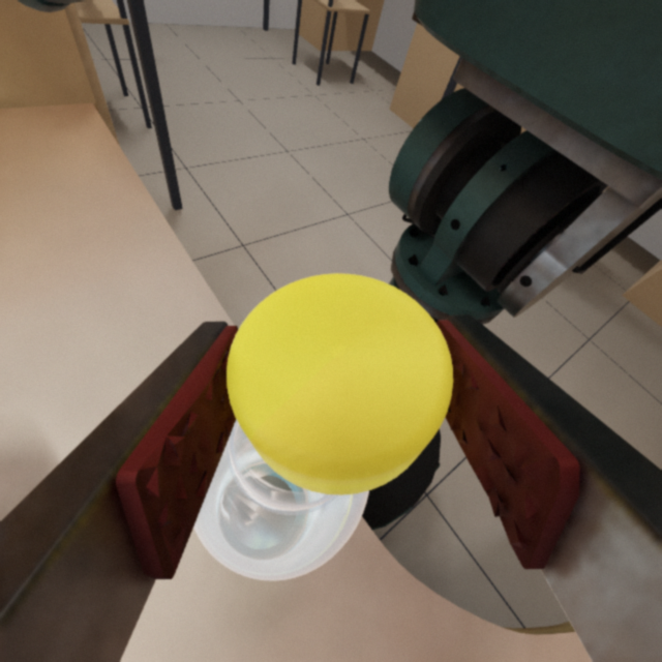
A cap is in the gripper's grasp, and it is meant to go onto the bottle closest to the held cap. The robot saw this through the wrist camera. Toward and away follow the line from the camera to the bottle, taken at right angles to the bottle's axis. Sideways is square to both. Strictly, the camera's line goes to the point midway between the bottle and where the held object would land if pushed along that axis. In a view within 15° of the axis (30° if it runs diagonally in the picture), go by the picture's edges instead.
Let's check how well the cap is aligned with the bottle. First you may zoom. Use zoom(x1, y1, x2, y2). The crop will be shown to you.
zoom(150, 230, 490, 570)
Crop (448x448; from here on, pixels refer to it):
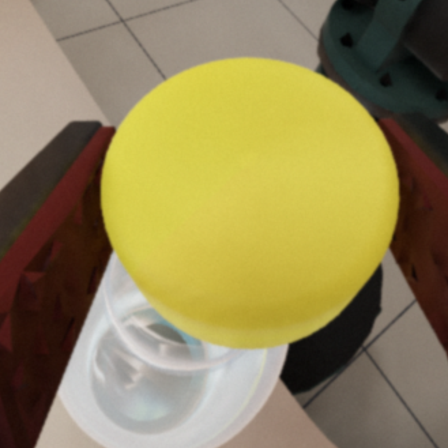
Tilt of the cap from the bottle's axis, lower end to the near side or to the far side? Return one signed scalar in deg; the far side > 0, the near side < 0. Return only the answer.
6
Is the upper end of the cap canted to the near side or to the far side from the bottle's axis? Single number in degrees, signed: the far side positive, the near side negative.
-6
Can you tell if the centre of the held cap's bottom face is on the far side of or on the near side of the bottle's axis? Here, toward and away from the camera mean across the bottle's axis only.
far side
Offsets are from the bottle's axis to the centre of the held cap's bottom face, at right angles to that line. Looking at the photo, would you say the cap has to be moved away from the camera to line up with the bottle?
No
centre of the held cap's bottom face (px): (247, 212)
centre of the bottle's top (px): (201, 252)
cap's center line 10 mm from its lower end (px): (248, 186)
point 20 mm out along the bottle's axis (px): (219, 211)
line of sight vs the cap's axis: 22°
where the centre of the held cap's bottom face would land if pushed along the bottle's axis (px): (228, 246)
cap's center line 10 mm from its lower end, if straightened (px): (263, 185)
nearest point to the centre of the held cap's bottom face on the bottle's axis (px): (216, 219)
